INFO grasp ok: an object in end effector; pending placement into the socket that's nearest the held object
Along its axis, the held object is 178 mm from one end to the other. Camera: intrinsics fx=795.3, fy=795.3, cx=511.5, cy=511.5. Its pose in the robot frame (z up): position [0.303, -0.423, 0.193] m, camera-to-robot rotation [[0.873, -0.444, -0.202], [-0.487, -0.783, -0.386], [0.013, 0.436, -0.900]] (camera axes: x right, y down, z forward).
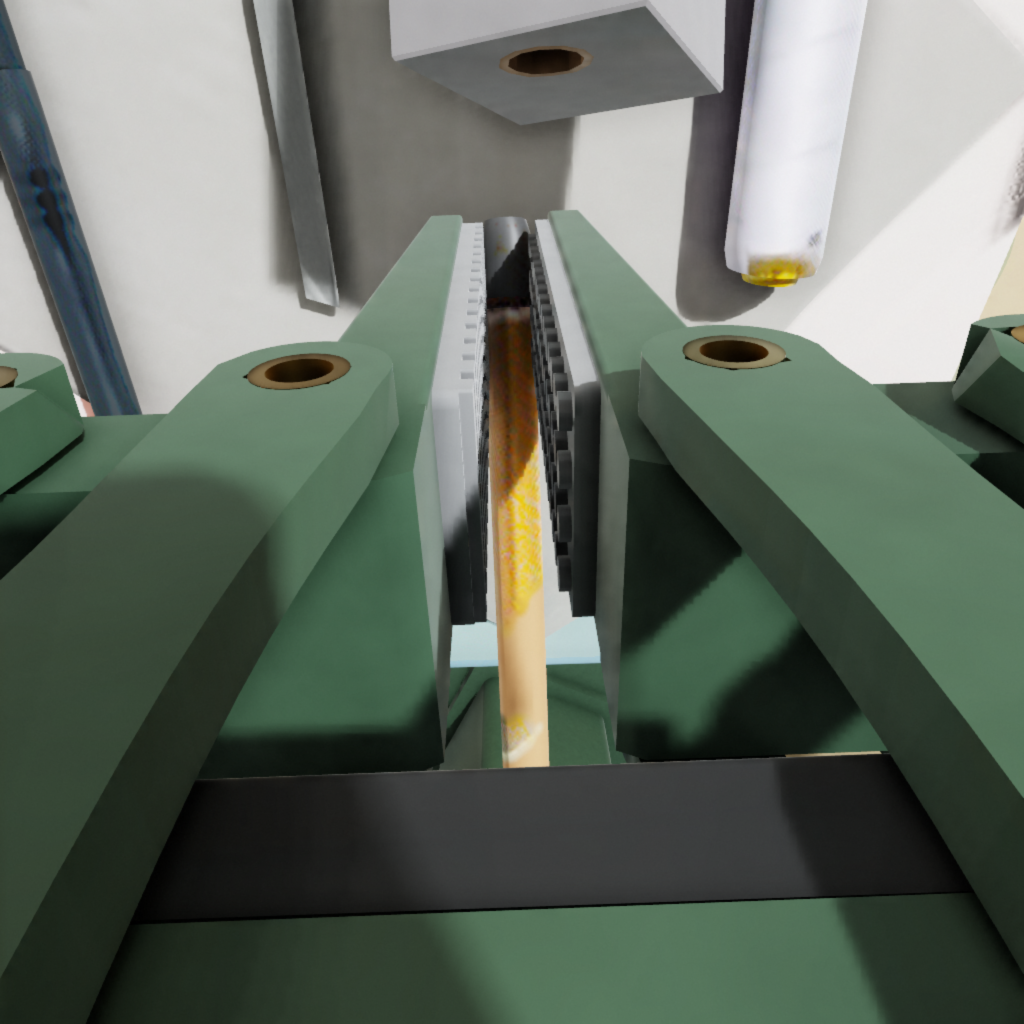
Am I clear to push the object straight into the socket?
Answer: Not yet. Shift the object 6.6 mm right and 2.6 mm away from the camera. Then push it straight in.
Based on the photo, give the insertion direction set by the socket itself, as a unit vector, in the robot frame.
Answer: [0.45, 0.86, -0.24]
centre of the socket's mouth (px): (545, 62)
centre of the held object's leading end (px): (504, 220)
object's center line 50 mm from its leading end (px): (517, 541)
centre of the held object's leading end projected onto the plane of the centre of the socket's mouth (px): (500, 57)
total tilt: 1.3 deg
